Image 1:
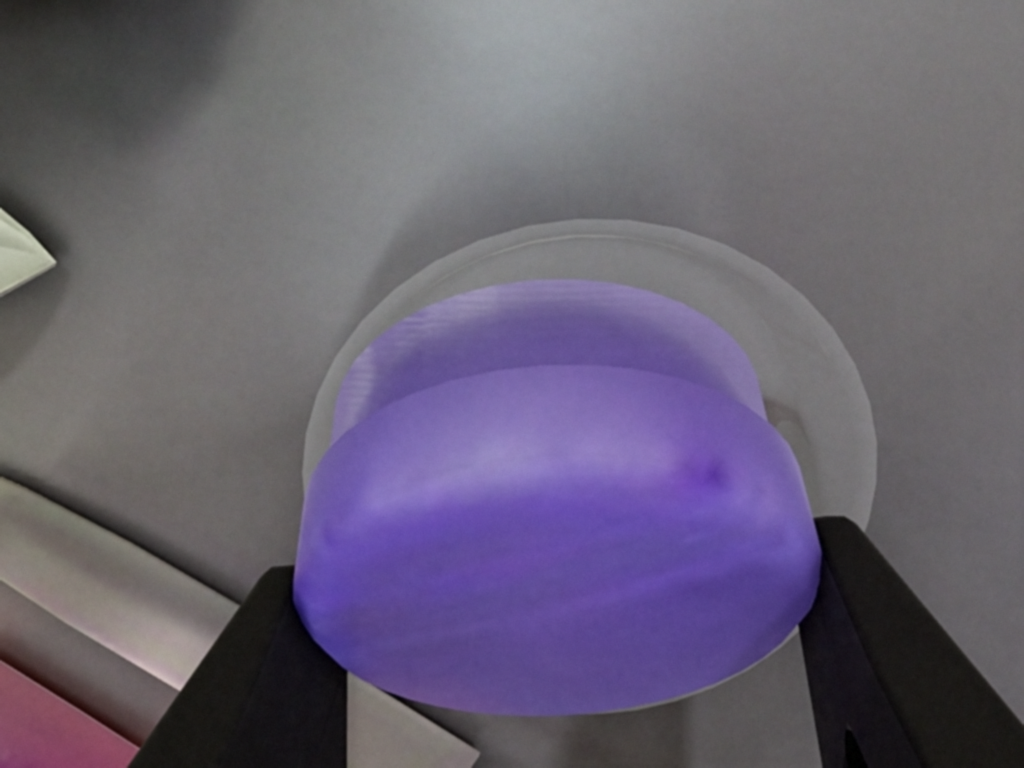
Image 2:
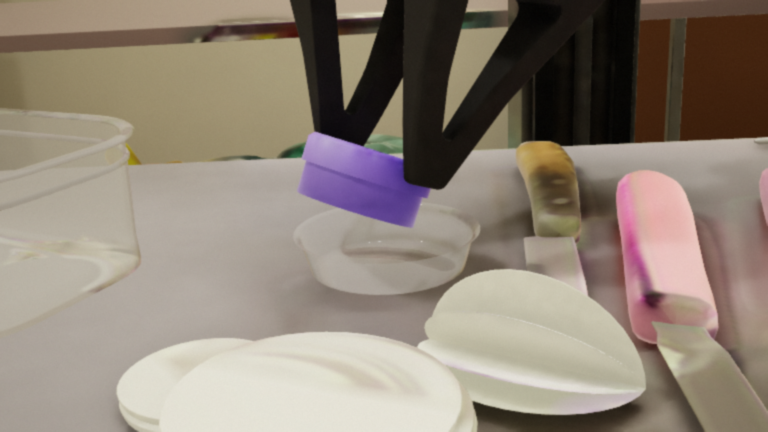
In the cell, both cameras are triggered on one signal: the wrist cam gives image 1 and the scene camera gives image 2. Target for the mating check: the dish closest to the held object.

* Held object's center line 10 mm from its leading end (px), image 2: [364, 177]
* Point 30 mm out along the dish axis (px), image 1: [611, 699]
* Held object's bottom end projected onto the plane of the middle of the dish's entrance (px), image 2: [357, 243]
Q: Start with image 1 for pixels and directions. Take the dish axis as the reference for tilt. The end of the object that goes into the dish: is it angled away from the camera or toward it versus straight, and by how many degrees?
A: Toward the camera, 25°
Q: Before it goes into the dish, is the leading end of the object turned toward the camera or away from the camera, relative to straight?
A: toward
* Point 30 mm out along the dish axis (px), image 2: [382, 139]
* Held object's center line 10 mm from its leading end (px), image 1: [552, 525]
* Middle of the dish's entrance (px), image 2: [386, 230]
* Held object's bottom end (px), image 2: [355, 209]
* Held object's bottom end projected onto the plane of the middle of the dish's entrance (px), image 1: [544, 377]
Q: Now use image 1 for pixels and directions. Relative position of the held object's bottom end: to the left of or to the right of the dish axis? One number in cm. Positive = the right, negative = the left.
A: -0.34
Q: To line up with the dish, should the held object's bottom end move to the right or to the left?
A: Right
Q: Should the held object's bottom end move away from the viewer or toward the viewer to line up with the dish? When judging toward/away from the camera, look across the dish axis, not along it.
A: Away
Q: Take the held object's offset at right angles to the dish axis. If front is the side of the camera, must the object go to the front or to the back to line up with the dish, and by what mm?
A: To the back, 14.2 mm.
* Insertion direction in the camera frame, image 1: [0.01, -0.42, 0.91]
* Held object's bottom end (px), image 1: [546, 429]
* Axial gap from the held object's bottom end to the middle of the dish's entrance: 1.13 cm
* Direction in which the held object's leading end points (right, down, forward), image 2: [-0.30, 0.95, 0.06]
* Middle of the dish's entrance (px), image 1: [588, 496]
